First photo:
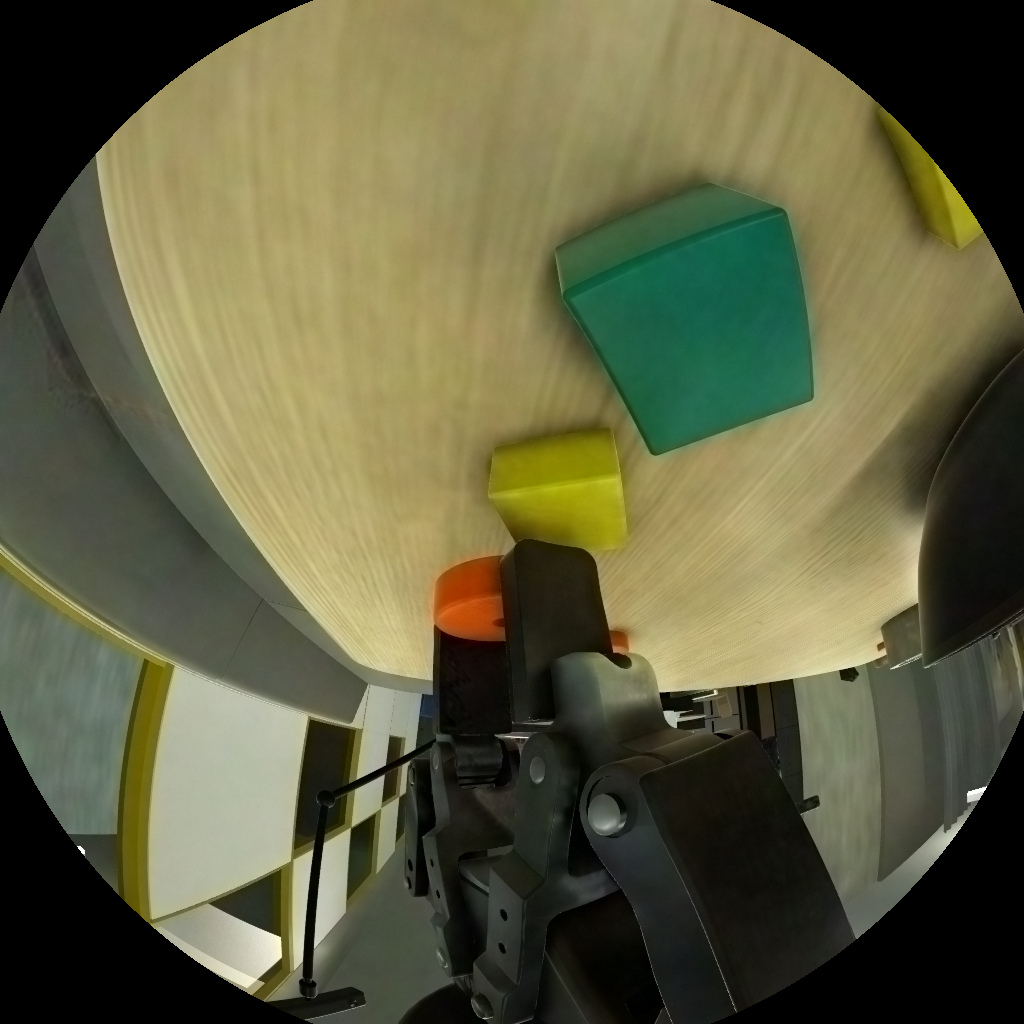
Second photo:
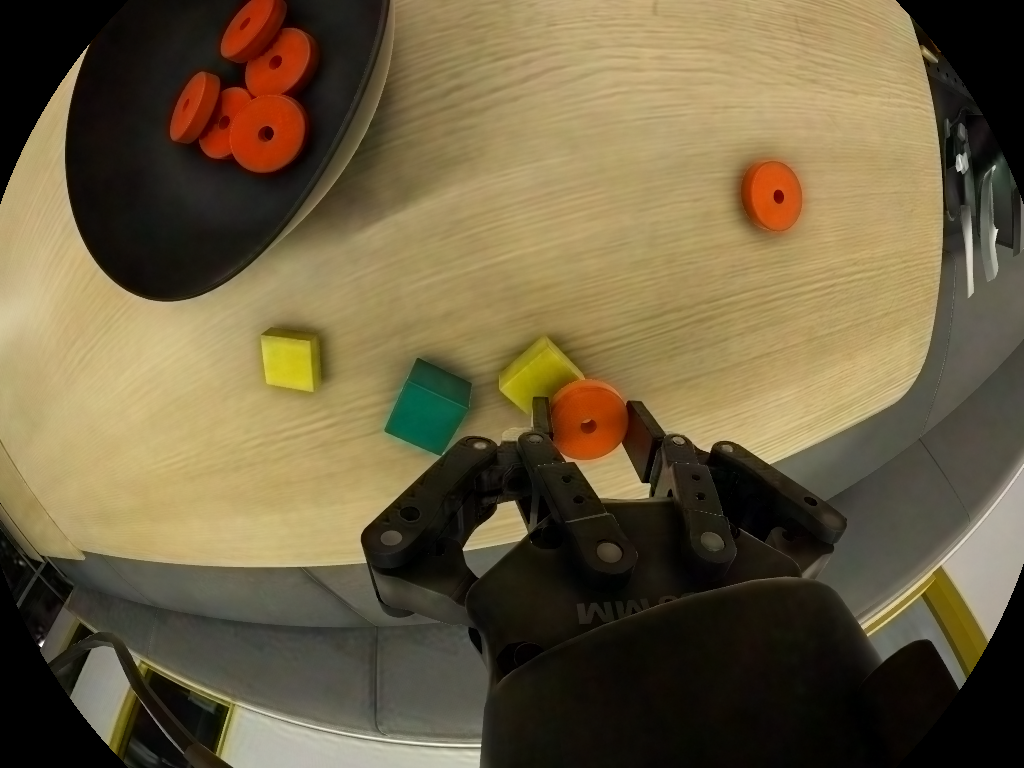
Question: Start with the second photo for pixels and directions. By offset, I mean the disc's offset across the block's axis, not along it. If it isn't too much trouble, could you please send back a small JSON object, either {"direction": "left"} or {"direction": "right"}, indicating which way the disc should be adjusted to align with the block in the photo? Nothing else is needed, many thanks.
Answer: {"direction": "left"}
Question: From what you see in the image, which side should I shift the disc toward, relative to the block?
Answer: The left
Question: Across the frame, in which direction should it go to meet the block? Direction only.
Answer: left
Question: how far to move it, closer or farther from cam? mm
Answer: closer, 13 mm
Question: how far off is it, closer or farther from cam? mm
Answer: farther, 13 mm
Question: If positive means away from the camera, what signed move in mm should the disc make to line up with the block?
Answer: -13 mm
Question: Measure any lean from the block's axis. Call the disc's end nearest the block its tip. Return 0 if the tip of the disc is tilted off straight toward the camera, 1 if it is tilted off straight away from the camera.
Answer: 1
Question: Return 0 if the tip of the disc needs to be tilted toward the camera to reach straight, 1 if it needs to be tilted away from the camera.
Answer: 0
